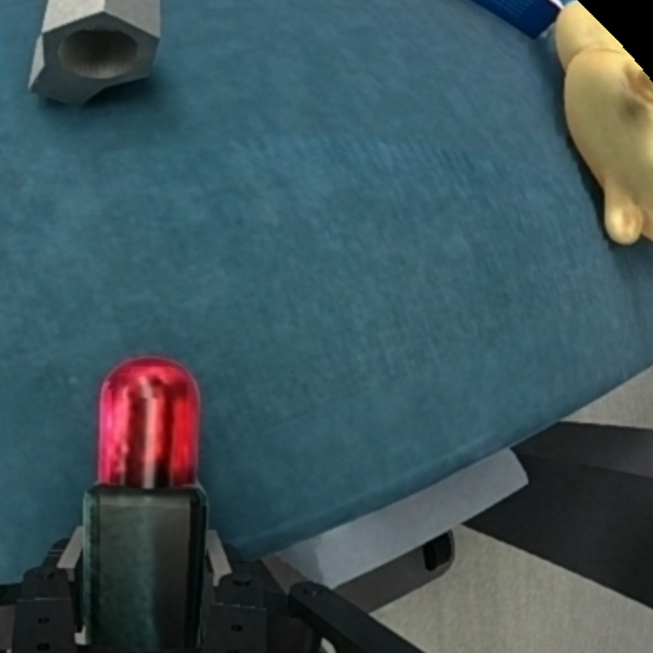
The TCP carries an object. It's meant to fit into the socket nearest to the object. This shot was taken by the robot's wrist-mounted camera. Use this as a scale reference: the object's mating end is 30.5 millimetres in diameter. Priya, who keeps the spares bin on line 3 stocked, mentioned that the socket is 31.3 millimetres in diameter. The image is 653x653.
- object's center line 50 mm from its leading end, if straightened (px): [150, 516]
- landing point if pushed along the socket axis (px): [154, 57]
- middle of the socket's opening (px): [98, 54]
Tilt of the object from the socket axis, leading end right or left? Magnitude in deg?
right, 1.3°
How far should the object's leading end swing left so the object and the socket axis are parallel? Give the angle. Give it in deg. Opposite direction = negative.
+1.3
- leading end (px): [151, 358]
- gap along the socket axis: 125.4 mm
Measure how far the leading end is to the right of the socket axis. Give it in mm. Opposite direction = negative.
+21.3
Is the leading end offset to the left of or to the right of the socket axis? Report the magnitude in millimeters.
right, 21.3 mm
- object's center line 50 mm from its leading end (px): [146, 517]
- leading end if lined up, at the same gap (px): [82, 357]
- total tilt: 1.5°
